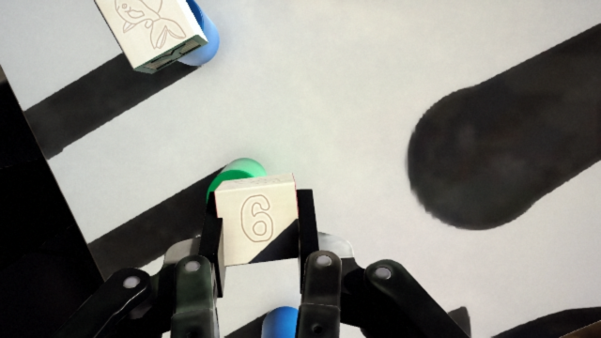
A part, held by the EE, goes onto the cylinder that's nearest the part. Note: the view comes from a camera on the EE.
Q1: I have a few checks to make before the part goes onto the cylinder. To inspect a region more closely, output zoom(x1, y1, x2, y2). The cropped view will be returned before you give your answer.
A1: zoom(170, 130, 350, 310)
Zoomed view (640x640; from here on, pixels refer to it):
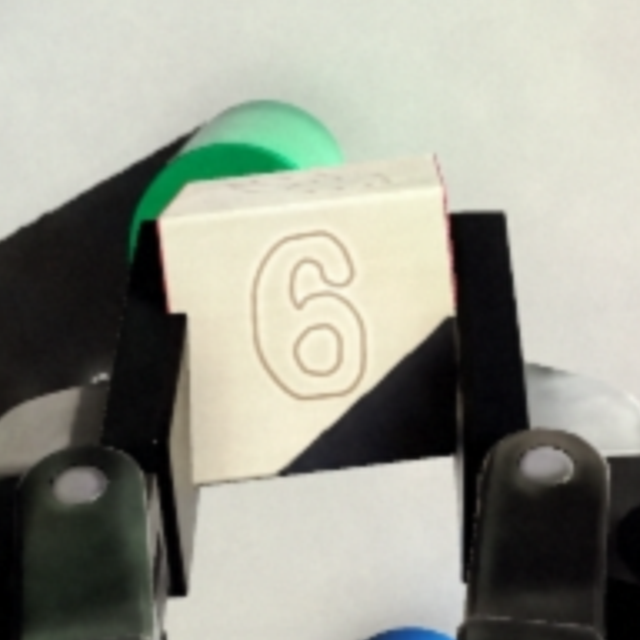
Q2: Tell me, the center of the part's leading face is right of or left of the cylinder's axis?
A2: Right
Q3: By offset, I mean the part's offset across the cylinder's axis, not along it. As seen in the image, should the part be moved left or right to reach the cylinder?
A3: Left
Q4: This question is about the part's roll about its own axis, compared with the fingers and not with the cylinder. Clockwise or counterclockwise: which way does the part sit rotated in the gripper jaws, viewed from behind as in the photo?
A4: Counterclockwise
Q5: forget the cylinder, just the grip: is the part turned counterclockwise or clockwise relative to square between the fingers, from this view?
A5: counterclockwise
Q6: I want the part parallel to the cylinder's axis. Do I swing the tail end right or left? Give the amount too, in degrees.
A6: Left, 1 deg
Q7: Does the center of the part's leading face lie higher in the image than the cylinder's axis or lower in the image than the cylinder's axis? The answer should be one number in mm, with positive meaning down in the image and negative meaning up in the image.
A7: -0.1
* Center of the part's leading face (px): [324, 285]
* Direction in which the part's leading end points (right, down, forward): [-0.05, -0.11, 0.99]
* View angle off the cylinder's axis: 13 deg
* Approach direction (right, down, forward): [-0.04, -0.14, 0.99]
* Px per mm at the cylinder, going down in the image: 7.2
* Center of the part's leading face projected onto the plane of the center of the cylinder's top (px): [331, 248]
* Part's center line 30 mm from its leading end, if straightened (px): [312, 348]
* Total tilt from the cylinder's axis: 2 deg
